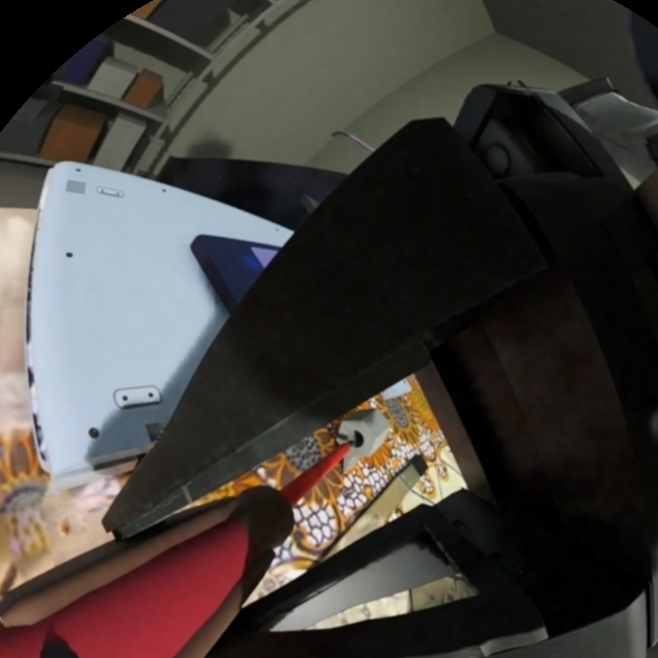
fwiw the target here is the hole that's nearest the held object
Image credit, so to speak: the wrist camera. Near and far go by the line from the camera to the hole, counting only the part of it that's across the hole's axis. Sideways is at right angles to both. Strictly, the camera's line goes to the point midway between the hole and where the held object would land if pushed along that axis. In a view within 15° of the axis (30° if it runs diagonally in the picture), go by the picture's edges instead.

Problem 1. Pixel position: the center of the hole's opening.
(355, 439)

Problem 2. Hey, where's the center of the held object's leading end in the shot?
(352, 441)

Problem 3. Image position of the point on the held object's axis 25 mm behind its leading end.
(340, 450)

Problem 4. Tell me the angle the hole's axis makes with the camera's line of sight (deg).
32.7°

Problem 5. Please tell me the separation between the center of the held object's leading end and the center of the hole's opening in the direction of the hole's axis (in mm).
1.5 mm

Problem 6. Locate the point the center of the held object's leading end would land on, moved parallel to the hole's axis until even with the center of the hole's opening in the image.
(353, 440)

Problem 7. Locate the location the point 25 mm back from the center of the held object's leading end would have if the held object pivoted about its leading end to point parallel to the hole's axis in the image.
(333, 457)

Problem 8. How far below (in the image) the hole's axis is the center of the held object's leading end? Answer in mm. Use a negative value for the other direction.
0.1

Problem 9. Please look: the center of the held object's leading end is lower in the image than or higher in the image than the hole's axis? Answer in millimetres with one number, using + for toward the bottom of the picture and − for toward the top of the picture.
0.1

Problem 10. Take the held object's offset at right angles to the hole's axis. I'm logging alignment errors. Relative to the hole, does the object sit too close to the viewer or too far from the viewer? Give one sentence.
It sits too far from the viewer.

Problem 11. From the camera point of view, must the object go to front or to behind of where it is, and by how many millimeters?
To front, 1.7 mm

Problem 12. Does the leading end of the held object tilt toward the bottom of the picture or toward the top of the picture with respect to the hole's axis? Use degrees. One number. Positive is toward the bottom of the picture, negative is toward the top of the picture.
0.9

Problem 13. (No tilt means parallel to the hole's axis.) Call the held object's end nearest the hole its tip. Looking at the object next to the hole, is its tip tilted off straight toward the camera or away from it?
Its tip is tilted off away from the camera.
